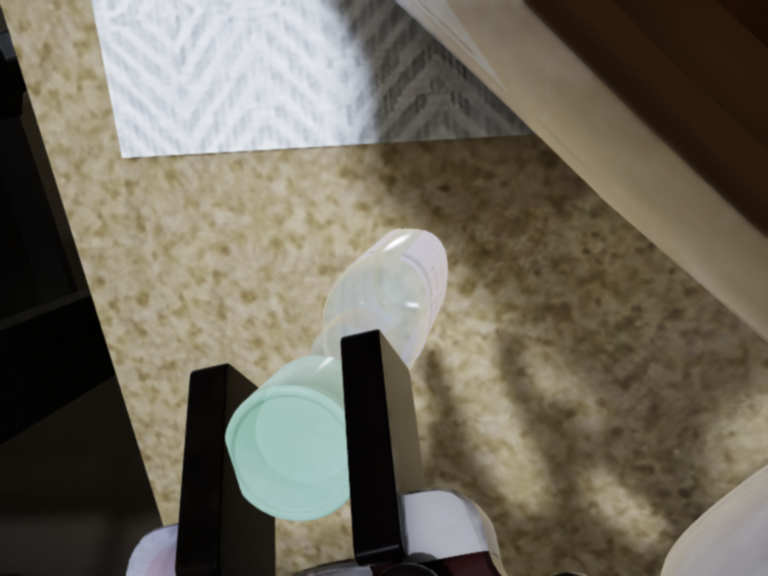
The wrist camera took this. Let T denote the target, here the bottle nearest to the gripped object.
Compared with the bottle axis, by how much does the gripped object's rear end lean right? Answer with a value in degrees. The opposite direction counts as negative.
5

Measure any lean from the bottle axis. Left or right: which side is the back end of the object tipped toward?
Right

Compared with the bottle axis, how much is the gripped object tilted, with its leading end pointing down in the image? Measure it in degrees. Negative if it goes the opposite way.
7

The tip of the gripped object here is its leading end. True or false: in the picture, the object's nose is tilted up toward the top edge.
False

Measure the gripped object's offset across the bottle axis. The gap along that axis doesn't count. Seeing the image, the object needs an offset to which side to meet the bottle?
The left

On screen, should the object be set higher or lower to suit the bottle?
higher

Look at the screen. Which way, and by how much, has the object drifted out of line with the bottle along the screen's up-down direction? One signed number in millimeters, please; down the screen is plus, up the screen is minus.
+1.3 mm
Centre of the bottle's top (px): [347, 362]
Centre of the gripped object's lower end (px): [320, 412]
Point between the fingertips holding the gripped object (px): [303, 375]
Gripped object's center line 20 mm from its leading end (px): [292, 454]
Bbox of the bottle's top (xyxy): [309, 325, 385, 398]
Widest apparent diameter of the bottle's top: 78 px
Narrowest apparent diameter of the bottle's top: 69 px
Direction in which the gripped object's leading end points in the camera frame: [0.13, -0.16, 0.98]
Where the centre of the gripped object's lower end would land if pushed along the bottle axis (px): [351, 367]
